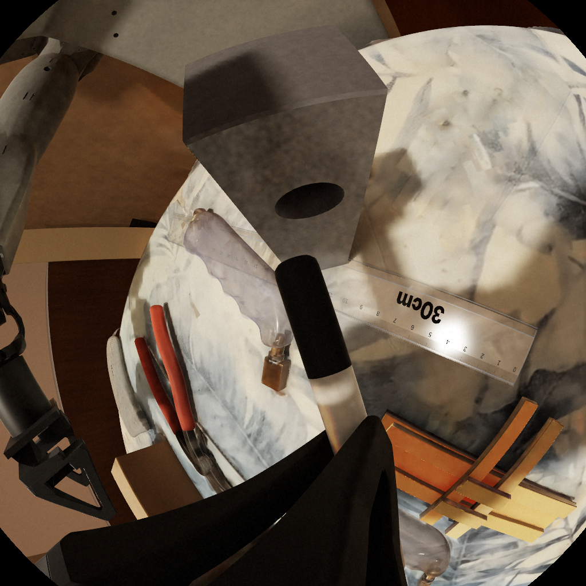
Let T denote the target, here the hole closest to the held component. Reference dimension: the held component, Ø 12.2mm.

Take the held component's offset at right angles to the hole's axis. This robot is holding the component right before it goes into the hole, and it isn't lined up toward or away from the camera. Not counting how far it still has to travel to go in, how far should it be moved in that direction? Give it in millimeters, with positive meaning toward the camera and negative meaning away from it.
+9 mm
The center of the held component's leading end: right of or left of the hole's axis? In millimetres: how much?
8 mm left
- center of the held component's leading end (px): (294, 262)
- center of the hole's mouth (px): (309, 202)
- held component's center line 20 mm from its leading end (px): (317, 333)
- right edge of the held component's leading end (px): (314, 254)
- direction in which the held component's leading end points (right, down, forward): [-0.31, -0.94, 0.15]
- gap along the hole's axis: 12 mm
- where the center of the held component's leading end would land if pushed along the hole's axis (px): (284, 224)
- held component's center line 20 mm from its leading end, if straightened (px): (311, 334)
